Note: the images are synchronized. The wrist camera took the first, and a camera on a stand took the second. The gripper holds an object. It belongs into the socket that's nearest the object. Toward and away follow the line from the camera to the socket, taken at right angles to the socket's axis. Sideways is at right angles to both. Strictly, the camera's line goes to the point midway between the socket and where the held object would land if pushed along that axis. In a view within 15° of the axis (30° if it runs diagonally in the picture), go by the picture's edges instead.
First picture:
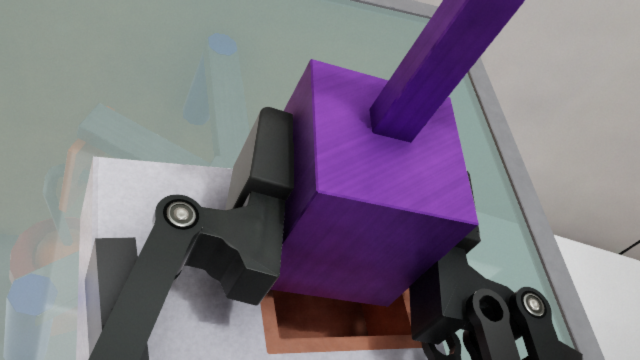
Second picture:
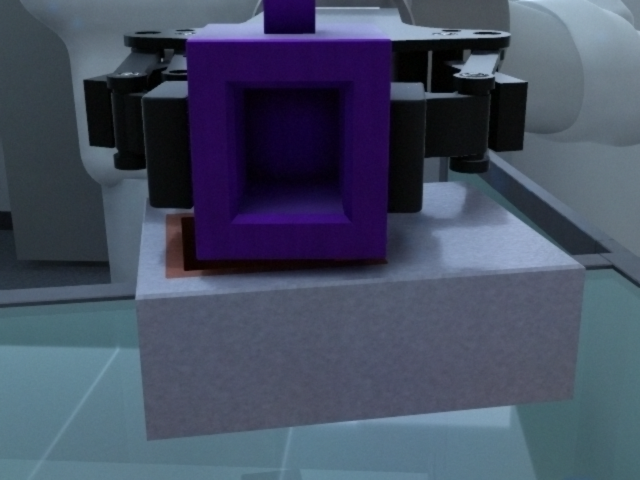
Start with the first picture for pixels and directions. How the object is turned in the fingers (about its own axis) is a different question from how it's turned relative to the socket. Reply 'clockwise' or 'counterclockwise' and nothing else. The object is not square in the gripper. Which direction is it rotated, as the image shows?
counterclockwise

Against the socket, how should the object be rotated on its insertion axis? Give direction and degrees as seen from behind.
Anticlockwise 9°

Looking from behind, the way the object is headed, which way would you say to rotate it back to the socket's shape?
Counterclockwise.

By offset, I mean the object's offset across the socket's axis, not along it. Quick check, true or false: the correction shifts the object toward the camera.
True

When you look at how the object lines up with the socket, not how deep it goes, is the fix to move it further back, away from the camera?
No

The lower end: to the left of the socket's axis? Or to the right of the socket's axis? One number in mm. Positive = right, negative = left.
-7.4

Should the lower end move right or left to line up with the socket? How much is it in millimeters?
Right, 7.4 mm
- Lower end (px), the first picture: [319, 234]
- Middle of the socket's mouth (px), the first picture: [335, 268]
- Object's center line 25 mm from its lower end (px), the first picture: [370, 167]
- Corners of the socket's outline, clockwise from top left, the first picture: [259, 204], [380, 212], [413, 334], [279, 338]
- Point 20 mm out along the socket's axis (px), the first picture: [377, 221]
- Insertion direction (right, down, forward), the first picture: [-0.39, 0.56, 0.74]
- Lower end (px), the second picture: [292, 230]
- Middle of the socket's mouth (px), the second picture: [267, 236]
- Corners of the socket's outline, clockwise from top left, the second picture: [181, 217], [333, 208], [367, 259], [183, 271]
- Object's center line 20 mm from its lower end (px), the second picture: [291, 116]
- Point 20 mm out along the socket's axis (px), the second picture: [263, 128]
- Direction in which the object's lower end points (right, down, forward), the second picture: [0.00, 0.95, 0.32]
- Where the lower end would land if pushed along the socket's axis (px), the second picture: [292, 246]
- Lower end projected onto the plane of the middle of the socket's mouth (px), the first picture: [314, 241]

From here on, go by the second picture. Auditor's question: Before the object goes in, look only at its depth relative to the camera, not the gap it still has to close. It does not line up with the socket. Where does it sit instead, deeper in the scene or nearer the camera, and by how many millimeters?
Nearer the camera, 6.1 mm

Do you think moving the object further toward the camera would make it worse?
Yes
